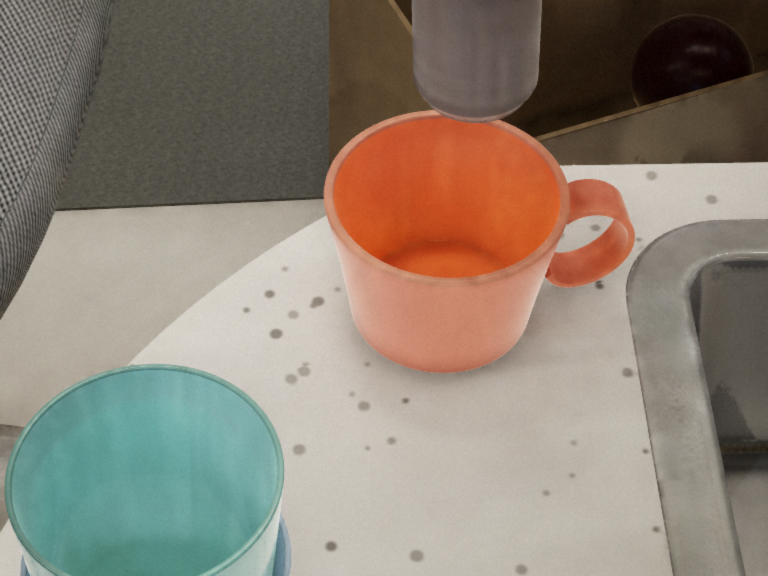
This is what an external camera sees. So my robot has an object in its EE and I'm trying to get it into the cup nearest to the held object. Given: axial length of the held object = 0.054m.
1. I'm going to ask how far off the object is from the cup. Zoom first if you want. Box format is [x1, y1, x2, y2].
[220, 0, 680, 460]
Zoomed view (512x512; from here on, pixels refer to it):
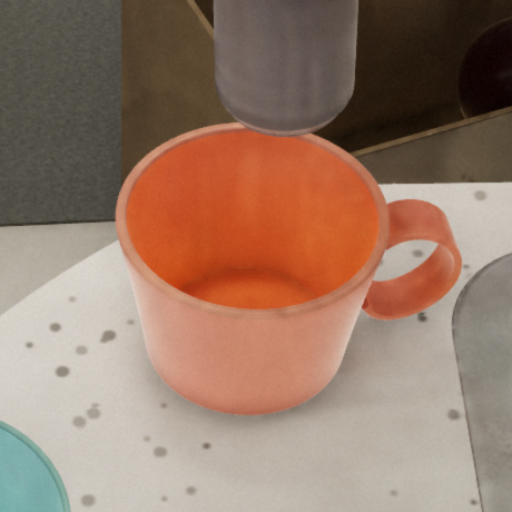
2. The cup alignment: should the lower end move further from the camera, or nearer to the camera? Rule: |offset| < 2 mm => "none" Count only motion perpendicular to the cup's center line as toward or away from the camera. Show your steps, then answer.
Lower end at (284, 96), cup at (252, 214)
Gap along the axis ≈ 31.0 mm
Pushed straight in, it lands at (276, 205)
Its miss has a component of 9.7 px further from the camera
Scale that way ≈ 3.33 px/mm
Offset = 9.7 / 3.33 = 2.9 mm
Answer: nearer
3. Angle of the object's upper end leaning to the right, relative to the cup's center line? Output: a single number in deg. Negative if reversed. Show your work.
Lower end at (284, 96)
20 mm back along its center line: (285, 19)
If it were straight, that would be at (290, 19)
The difference has a component of 4.6 px to the left
At about 5.17 px/mm, that's 4.6 / 5.17 = 0.9 mm
Its upper end leans asin(0.9 / 20) = 3° that way, so its lower end points to the right
Answer: -3
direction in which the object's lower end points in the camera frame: [0.03, 0.66, 0.75]
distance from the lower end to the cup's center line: 5.7 mm
